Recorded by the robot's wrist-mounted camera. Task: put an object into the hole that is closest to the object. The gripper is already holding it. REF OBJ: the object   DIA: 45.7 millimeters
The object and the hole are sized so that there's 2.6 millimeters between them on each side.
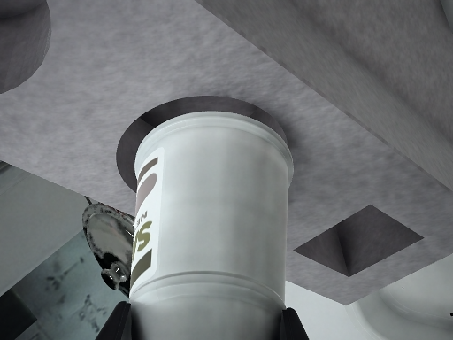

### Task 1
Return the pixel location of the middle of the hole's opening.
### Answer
[203, 160]
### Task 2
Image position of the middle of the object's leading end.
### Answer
[214, 167]
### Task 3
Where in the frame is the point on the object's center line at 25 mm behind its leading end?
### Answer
[211, 239]
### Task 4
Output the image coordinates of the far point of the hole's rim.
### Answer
[208, 210]
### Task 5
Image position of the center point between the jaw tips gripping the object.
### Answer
[210, 326]
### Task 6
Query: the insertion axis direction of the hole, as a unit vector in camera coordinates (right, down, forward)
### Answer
[-0.09, -0.76, 0.64]
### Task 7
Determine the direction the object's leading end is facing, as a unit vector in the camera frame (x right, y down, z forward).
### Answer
[0.01, -0.75, 0.66]
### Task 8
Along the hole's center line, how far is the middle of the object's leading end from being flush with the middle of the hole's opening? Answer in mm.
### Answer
3.9 mm
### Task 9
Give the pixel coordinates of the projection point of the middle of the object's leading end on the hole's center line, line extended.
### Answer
[204, 169]
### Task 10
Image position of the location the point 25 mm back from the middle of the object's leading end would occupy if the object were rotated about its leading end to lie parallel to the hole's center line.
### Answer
[221, 240]
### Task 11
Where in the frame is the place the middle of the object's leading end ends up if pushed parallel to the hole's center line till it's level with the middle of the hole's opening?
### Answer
[213, 158]
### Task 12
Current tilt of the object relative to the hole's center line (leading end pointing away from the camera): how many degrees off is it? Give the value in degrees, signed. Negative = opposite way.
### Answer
1
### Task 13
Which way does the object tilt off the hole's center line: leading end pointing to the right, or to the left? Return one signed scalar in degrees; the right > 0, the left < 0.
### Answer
6
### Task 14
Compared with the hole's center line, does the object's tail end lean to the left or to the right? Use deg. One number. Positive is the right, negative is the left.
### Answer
-6
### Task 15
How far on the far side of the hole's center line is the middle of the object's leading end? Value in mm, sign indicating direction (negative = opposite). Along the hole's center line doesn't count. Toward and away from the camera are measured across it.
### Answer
-0.5
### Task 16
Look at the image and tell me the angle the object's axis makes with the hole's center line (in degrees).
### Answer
6
